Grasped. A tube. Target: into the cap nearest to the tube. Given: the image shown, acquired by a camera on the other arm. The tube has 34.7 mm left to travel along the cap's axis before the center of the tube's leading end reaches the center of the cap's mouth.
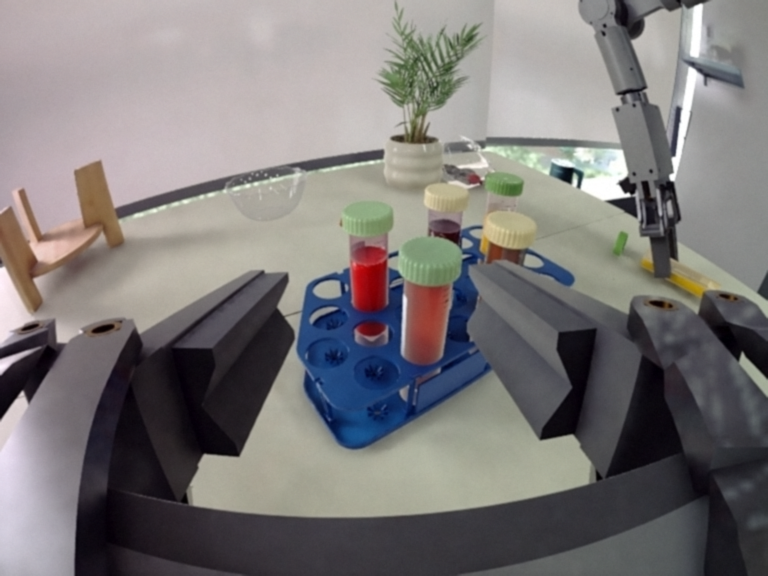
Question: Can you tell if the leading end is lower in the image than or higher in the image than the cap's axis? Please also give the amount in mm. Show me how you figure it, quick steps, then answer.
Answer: Leading end at [645, 257], cap at [624, 245]
Gap along the axis ≈ 34.7 mm
Pushed straight in, it lands at [623, 246]
Its miss has a component of 1.4 px down in the image
Scale that way ≈ 0.72 px/mm
Offset = 1.4 / 0.72 = 1.9 mm
=> Lower, 1.9 mm

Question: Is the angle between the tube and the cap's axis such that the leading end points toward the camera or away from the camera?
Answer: Away

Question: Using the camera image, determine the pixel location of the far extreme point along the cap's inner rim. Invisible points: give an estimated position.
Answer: [624, 245]

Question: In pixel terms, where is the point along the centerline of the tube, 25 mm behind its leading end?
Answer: [660, 264]

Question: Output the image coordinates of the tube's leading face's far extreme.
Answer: [647, 257]

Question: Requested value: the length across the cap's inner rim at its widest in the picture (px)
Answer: 20 px

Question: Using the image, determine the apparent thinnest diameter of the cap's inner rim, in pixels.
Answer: 1 px

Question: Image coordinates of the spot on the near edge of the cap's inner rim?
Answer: [623, 245]

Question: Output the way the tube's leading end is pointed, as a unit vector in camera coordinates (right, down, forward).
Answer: [-0.55, -0.43, 0.71]

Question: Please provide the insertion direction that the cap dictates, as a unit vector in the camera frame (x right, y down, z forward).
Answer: [-0.70, -0.43, 0.57]

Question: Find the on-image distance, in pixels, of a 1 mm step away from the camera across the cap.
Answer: 0.0
